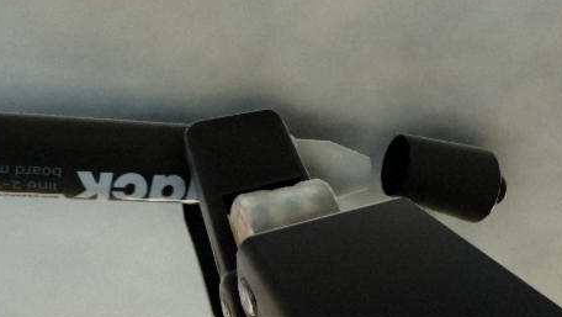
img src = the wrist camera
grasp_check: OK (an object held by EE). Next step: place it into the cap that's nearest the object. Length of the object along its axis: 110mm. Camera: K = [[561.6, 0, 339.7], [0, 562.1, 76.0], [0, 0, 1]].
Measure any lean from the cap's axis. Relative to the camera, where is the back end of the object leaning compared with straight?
Away from the camera
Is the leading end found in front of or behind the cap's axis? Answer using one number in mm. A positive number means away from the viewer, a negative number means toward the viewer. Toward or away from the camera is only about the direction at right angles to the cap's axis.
6
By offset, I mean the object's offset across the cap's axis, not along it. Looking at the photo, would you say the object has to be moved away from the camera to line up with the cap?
No
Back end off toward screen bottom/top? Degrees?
Toward screen bottom, 10°
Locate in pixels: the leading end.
(366,173)
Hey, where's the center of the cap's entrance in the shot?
(395,165)
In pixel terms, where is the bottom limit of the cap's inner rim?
(388,195)
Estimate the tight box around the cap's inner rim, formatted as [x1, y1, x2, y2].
[381, 135, 410, 195]
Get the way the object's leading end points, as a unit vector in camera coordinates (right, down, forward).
[0.97, 0.09, 0.22]
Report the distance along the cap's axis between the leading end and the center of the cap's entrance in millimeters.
4 mm
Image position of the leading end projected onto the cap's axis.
(379,161)
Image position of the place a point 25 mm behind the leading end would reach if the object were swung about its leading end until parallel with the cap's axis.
(269,150)
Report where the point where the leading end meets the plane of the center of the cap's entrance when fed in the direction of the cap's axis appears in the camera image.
(382,176)
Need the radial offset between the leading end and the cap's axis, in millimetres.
7 mm
